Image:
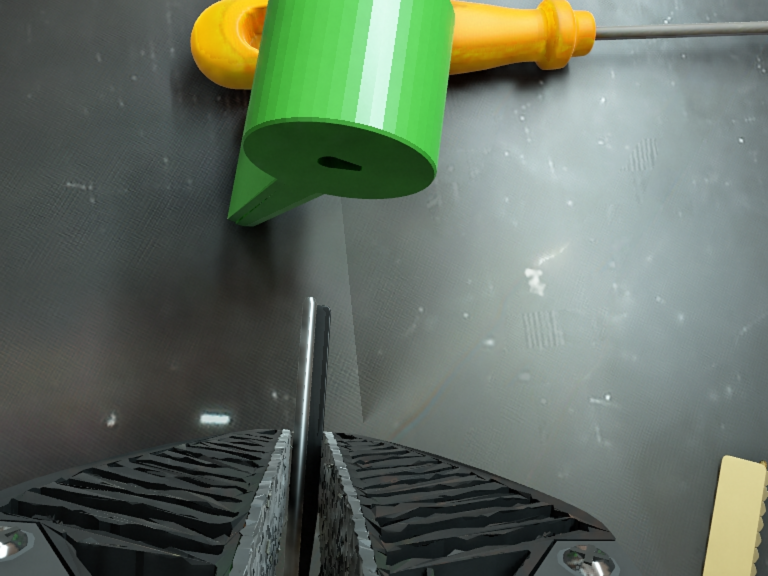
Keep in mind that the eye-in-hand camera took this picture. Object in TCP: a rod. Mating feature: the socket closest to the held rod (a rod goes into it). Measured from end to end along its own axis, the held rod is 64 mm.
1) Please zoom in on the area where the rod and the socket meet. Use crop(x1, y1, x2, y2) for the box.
crop(50, 50, 430, 430)
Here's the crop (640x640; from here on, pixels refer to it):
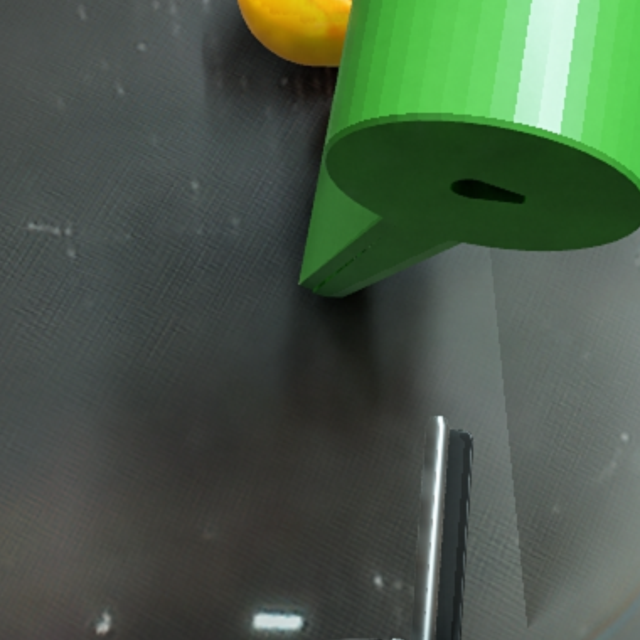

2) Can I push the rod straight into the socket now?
Not yet. Swing the rod's rear end 5° to the left, pivoting on its leading end. Move the rod 1.6 mm further from the camera. Then guide it straight in.

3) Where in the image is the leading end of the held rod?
(450, 419)

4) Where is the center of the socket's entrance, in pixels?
(487, 193)

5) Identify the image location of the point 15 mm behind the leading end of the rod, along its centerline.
(439, 566)

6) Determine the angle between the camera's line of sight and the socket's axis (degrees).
69

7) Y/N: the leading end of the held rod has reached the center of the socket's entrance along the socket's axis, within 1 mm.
No

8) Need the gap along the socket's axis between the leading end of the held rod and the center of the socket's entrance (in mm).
25.5

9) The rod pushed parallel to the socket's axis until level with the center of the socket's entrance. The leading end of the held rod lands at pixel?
(486, 188)

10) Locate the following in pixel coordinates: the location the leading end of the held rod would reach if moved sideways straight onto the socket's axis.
(452, 422)

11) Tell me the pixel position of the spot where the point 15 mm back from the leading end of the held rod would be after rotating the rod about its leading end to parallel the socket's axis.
(427, 565)

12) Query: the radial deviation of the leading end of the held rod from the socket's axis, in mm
1.6
